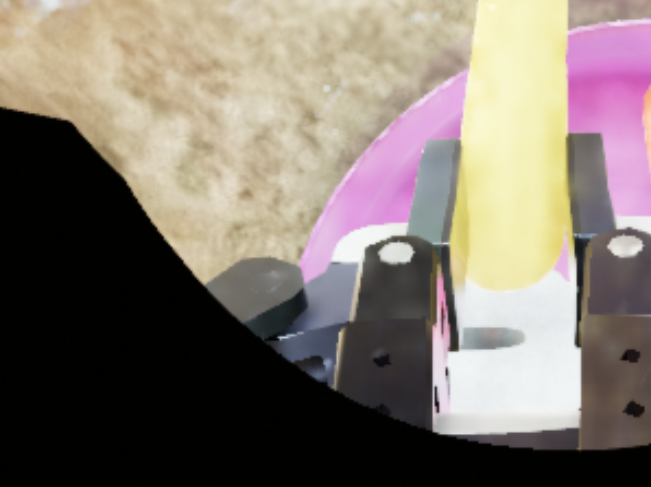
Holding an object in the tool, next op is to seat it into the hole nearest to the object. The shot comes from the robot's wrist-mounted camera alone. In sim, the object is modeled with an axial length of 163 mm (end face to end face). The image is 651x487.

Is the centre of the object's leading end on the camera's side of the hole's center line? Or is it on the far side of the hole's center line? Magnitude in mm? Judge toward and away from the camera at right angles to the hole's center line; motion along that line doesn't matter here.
Camera's side, 1 mm
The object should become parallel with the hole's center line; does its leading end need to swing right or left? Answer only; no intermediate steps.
Left
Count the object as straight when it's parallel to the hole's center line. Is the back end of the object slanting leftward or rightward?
It slants leftward.
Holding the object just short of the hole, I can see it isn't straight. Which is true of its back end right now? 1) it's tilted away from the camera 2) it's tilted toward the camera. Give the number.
1
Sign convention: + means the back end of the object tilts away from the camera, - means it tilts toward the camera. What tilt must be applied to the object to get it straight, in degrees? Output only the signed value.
-2.4
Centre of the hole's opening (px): (472, 338)
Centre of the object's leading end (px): (506, 289)
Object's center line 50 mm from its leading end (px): (508, 96)
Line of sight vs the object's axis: 42.0 degrees
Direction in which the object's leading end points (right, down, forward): [0.02, 0.74, 0.67]
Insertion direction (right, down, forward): [-0.05, 0.70, 0.71]
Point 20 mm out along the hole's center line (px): (477, 280)
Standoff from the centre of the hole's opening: 19 mm
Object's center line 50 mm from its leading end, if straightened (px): (528, 105)
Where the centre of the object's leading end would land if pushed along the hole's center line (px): (500, 343)
